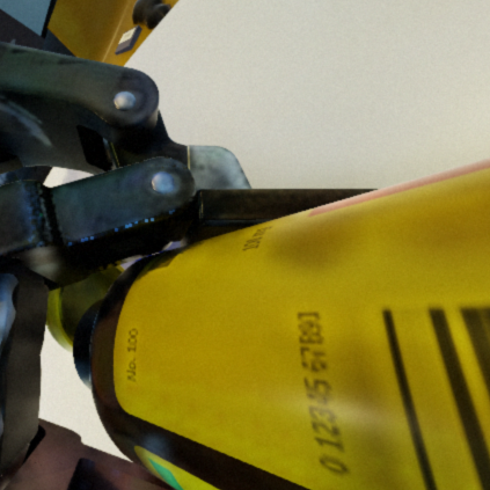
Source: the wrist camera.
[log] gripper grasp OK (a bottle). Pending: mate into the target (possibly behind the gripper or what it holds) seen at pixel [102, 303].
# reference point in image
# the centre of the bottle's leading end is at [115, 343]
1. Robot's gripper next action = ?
Move the bottle 14.1 mm toward the top of the picture and 5.2 mm further from the camera. Then guide it straight in.
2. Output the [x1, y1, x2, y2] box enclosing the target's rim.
[61, 261, 134, 349]
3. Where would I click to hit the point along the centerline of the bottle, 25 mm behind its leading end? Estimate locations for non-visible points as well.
[171, 348]
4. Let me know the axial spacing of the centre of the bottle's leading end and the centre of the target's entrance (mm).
15.5
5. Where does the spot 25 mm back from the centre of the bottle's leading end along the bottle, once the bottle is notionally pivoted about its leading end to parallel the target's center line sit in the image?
[171, 346]
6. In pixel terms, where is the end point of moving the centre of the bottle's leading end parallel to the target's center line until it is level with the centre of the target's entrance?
[91, 342]
